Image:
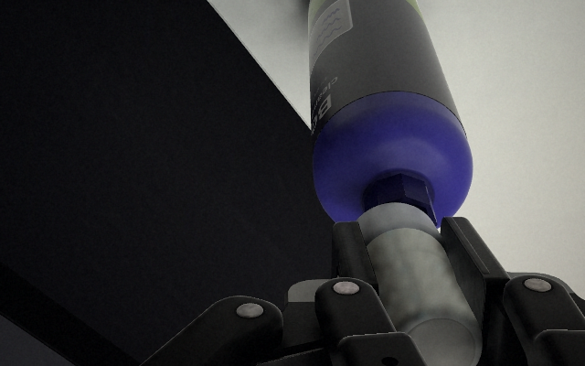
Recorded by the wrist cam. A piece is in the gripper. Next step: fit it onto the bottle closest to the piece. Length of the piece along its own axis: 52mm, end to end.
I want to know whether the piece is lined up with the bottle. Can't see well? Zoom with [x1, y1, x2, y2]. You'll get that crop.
[230, 36, 560, 366]
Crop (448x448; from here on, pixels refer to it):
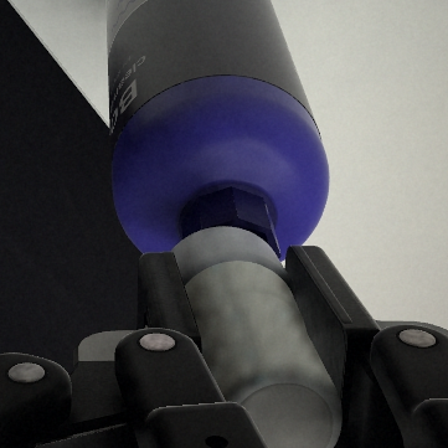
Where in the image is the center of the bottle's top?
(233, 255)
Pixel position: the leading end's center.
(219, 284)
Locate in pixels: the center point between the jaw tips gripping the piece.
(226, 294)
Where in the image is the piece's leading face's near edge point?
(206, 227)
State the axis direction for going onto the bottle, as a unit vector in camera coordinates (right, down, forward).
[0.01, -0.60, 0.80]
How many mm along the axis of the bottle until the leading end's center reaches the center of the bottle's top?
10.5 mm
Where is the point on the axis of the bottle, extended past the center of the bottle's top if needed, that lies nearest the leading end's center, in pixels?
(239, 290)
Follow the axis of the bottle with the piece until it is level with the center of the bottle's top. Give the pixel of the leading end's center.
(213, 250)
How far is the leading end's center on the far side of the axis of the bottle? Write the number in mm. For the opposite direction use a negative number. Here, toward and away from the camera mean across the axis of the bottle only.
-2.3
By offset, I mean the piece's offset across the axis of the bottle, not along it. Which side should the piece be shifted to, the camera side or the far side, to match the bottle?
The far side, 2.3 mm.
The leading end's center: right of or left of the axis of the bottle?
Left
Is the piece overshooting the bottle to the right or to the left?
left
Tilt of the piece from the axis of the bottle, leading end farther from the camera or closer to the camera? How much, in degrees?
18° farther
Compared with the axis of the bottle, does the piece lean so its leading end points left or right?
Left
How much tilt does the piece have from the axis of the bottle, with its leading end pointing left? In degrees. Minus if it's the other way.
6
